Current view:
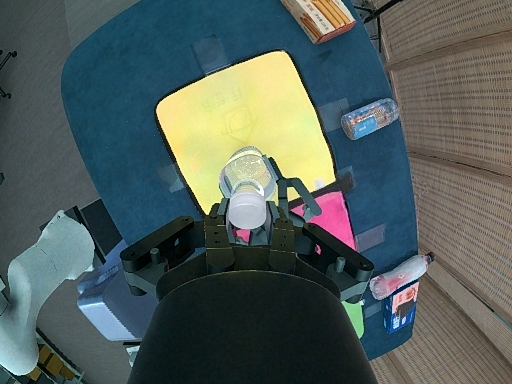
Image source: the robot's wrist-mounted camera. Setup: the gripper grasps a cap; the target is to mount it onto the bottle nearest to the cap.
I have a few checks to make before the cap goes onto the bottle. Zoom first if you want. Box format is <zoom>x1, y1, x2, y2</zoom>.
<zoom>210, 150, 310, 250</zoom>
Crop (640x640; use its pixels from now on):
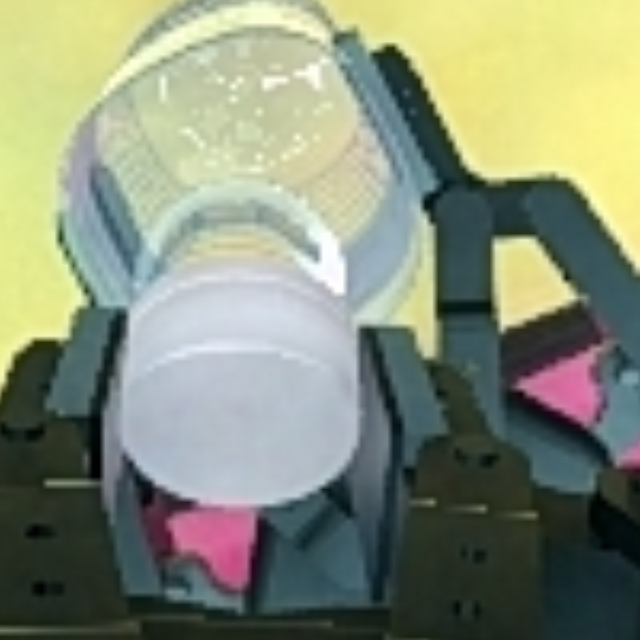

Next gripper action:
Swing the cap's rear end 25.5 degrees nearer to the camera, pivoting on its leading end. Shift the cap 1.9 mm nearer to the camera. Then guide it straight on.
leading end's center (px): (241, 342)
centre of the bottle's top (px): (238, 311)
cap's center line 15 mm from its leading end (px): (239, 423)
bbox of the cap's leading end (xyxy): [125, 254, 358, 421]
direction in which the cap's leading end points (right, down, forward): [-0.01, -0.66, 0.75]
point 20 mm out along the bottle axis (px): (238, 359)
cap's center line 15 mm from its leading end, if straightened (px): (241, 381)
